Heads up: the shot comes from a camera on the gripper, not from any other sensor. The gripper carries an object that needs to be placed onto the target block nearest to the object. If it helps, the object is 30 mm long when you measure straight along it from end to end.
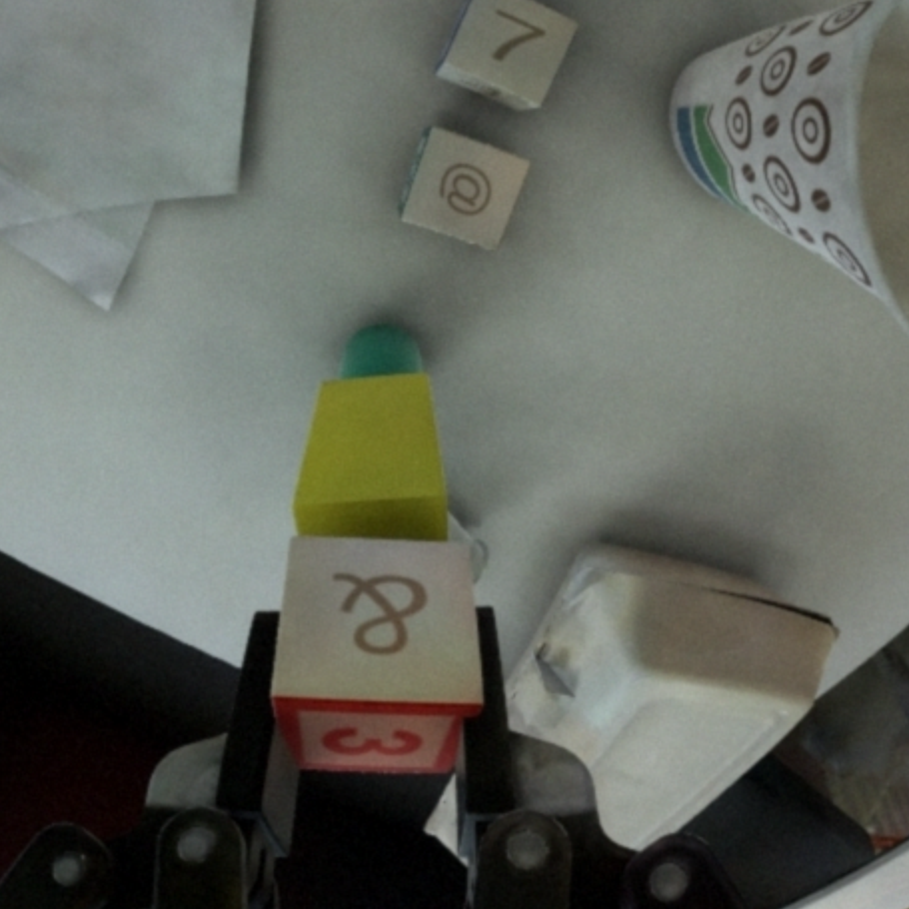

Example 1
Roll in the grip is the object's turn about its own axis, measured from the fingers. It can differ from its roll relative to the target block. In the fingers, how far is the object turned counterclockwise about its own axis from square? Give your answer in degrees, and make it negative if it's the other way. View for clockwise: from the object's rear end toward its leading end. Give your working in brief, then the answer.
Across its leading end, its midline runs from (294, 586) to (455, 593)
Square in the fingers, that would run from (295, 592) to (456, 587)
So it's rolled about 7° clockwise
Answer: -7
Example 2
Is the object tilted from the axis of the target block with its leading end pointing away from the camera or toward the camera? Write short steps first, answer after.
Leading end at (375, 590)
30 mm back along its center line: (372, 742)
If it were straight, that would be at (370, 722)
The difference has a component of 23.6 px away from the camera
At about 3.66 px/mm, that's 23.6 / 3.66 = 6.4 mm
Its rear end leans asin(6.4 / 30) = 12° that way, so its leading end points toward the camera
Answer: Toward
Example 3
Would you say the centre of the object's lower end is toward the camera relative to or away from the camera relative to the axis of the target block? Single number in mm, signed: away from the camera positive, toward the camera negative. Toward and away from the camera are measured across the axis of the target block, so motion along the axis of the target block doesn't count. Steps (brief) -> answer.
Leading end at (375, 590), target block at (375, 561)
Gap along the axis ≈ 8.0 mm
Pushed straight on, it lands at (376, 563)
Its miss has a component of 1.3 px away from the camera
Scale that way ≈ 3.98 px/mm
Offset = 1.3 / 3.98 = 0.3 mm
Answer: 0.3
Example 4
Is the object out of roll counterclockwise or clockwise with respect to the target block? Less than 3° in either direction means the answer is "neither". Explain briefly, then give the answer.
Across its leading end, its midline runs from (294, 586) to (455, 593)
Matched to the target block, that would run from (295, 594) to (456, 586)
So it's rolled about 9° clockwise
Answer: Clockwise
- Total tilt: 12°
